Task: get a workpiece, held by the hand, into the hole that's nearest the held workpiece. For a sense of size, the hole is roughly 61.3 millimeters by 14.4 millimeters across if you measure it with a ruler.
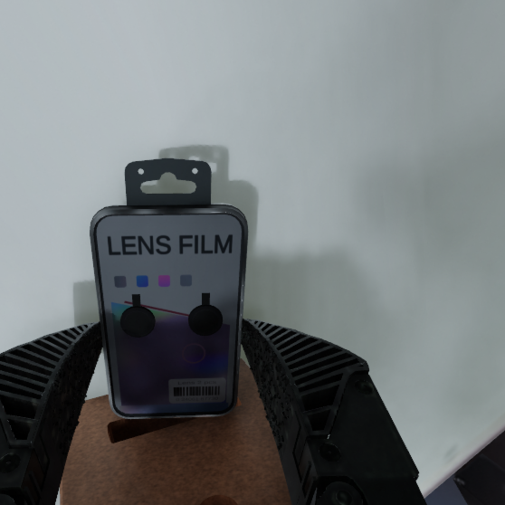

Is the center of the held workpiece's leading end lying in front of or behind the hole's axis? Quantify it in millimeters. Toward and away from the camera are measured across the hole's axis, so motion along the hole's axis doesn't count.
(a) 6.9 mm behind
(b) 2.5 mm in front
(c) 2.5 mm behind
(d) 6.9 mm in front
b
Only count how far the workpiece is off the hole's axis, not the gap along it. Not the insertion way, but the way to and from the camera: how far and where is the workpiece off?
2.5 mm too close to the camera
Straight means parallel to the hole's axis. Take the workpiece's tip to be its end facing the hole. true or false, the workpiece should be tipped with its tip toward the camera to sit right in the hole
true
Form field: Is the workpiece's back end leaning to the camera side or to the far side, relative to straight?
The back end leans 4.8° to the camera side.
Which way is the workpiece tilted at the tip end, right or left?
Left
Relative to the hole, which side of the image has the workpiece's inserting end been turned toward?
Left
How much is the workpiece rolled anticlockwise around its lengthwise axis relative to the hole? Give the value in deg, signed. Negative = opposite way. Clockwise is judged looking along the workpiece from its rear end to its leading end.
-15.1
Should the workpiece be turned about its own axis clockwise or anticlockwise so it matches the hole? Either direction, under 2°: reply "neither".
anticlockwise
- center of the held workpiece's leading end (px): (174, 412)
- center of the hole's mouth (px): (175, 414)
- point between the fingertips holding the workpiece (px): (171, 305)
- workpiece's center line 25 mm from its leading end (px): (172, 366)
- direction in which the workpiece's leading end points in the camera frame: [0.00, 0.89, 0.45]
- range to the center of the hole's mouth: 19.1 cm
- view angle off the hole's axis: 52.1°
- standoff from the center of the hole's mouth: 2.7 mm
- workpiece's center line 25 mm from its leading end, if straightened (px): (166, 364)
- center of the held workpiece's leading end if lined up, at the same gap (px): (174, 409)
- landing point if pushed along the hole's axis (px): (174, 417)
